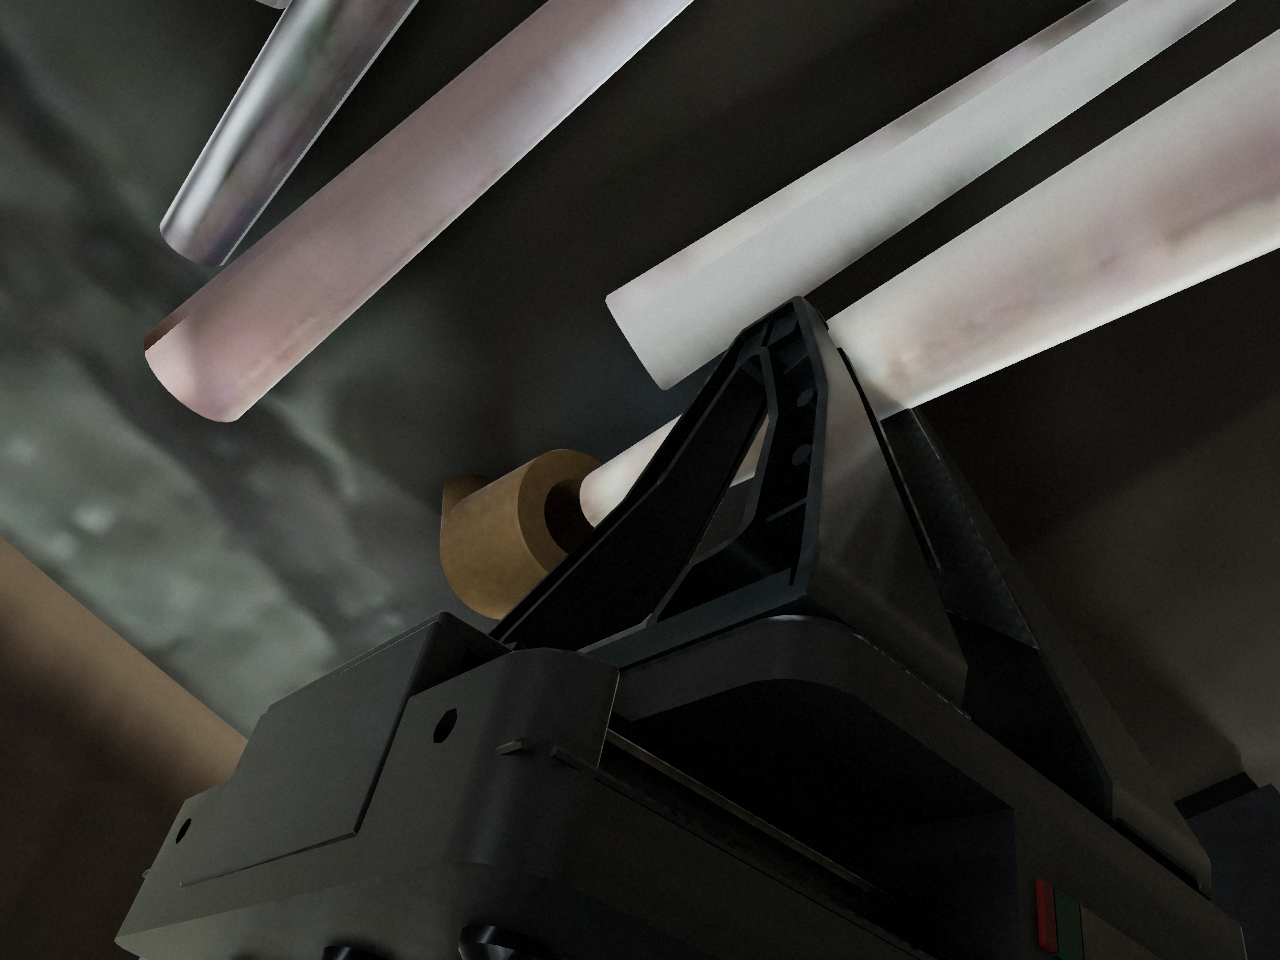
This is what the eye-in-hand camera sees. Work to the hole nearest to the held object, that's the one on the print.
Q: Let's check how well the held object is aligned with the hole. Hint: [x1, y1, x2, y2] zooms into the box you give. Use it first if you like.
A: [450, 440, 630, 620]
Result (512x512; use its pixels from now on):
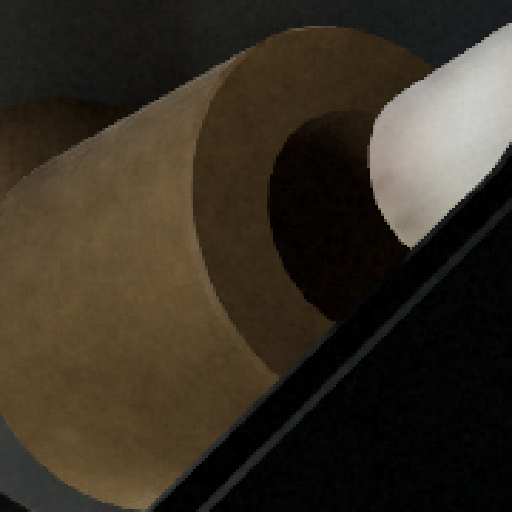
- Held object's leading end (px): x=440, y=183
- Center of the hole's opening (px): x=366, y=221
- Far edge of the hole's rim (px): x=447, y=184
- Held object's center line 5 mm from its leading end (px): x=486, y=158
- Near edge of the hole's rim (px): x=280, y=261
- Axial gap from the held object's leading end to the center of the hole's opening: 15 mm
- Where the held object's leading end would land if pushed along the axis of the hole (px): x=313, y=241
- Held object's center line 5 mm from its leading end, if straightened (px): x=485, y=163
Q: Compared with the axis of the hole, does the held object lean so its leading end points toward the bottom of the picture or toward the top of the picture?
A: Down
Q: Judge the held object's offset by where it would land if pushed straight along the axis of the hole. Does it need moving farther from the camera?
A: Yes.
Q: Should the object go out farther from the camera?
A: Yes
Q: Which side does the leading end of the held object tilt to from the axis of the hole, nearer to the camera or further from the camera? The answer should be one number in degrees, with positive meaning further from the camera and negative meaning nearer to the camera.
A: -2.8
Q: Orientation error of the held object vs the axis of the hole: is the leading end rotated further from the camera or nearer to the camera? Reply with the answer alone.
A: Nearer
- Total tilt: 3.8 deg
